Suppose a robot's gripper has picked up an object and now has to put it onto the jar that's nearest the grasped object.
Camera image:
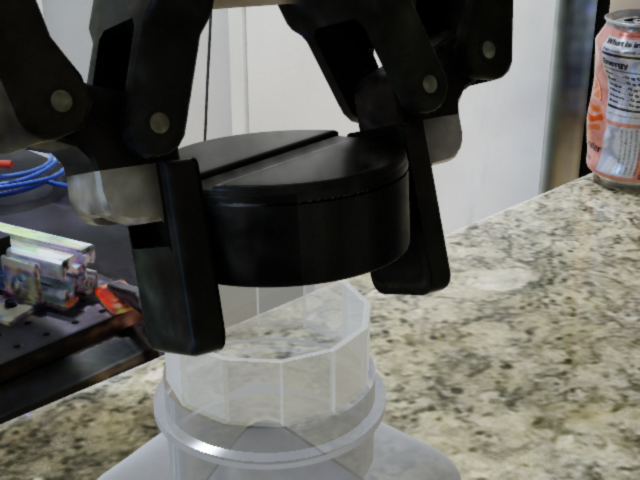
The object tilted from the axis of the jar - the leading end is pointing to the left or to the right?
Right

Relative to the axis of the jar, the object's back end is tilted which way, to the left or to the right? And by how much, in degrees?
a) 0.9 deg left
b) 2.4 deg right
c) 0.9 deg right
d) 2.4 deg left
d

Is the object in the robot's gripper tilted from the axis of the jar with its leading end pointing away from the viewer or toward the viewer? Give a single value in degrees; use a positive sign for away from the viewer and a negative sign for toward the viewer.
-6.5

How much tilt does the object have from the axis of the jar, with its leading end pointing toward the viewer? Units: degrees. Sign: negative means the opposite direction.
6.5

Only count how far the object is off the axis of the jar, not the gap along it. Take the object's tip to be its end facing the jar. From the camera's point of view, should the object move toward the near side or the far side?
Toward the far side.
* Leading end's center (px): (286, 246)
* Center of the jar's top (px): (267, 310)
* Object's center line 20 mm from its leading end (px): (281, 156)
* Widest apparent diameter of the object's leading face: 246 px
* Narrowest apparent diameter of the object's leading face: 75 px
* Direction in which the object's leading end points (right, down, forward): [0.05, 0.95, 0.30]
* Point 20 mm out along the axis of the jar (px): (265, 228)
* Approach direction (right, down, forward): [0.00, 0.92, 0.40]

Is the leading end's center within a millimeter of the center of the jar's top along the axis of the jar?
No
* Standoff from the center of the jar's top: 17.5 mm
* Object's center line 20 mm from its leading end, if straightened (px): (285, 159)
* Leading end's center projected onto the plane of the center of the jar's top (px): (287, 318)
